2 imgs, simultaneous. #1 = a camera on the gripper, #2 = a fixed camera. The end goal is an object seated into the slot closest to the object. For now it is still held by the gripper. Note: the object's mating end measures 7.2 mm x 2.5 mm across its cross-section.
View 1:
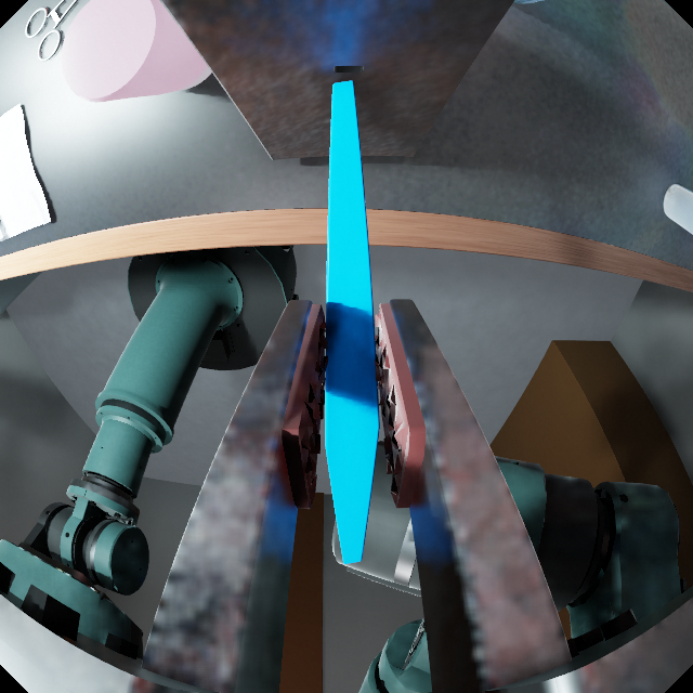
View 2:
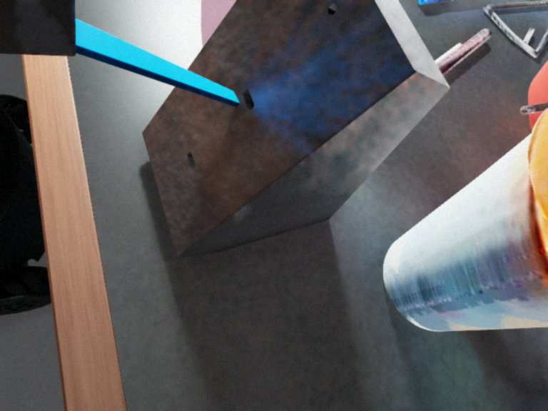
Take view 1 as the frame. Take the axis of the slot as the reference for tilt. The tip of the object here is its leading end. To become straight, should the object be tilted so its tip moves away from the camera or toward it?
It should be tilted so its tip moves toward the camera.
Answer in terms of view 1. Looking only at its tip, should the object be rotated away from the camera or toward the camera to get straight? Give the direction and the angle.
Toward the camera, 10°
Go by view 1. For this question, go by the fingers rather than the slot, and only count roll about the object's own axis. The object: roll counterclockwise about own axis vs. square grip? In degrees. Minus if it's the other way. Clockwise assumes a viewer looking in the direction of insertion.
0
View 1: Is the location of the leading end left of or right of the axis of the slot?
Left
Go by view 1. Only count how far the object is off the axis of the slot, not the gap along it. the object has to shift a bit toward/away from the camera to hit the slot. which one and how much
toward, 3 mm
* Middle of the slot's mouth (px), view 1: x=348, y=69
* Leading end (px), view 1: x=343, y=83
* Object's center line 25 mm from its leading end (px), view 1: x=345, y=149
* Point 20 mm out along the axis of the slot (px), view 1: x=350, y=125
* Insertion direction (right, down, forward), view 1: [-0.02, -0.97, -0.22]
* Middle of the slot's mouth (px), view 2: x=248, y=99
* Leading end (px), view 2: x=235, y=99
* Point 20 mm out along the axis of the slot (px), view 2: x=204, y=90
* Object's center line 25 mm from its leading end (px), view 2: x=184, y=79
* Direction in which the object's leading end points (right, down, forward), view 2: [0.59, 0.05, 0.81]
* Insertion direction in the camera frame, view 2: [0.70, -0.03, 0.71]
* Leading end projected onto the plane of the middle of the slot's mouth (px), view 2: x=242, y=101
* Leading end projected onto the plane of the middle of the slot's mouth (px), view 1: x=343, y=74
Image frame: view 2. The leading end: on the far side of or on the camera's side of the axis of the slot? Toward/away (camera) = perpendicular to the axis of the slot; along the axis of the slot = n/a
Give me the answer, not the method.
Far side
